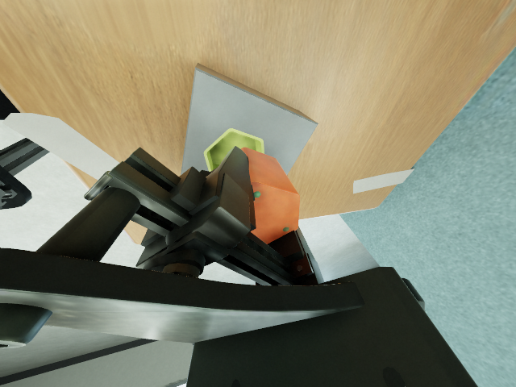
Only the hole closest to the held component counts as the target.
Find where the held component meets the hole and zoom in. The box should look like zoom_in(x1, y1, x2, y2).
zoom_in(120, 90, 300, 270)
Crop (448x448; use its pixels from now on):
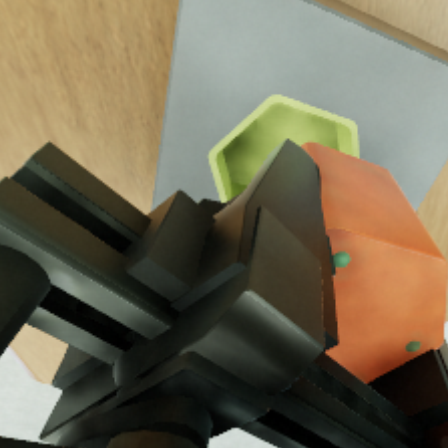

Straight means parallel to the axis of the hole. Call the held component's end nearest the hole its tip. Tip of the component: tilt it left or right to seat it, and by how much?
Left by 3°

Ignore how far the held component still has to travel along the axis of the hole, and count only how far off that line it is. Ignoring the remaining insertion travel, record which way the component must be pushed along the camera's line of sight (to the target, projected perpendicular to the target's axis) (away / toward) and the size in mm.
Toward, 1.1 mm

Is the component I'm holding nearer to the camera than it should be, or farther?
It's farther than it should be.

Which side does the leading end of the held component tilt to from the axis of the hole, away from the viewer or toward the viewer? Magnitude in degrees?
8 deg away

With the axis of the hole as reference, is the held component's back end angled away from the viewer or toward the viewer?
toward
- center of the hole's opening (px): (288, 175)
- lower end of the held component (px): (319, 221)
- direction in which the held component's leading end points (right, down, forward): [-0.16, -0.57, 0.80]
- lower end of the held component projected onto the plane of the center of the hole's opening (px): (304, 174)
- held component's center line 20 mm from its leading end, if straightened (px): (335, 274)
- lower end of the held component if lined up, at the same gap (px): (301, 223)
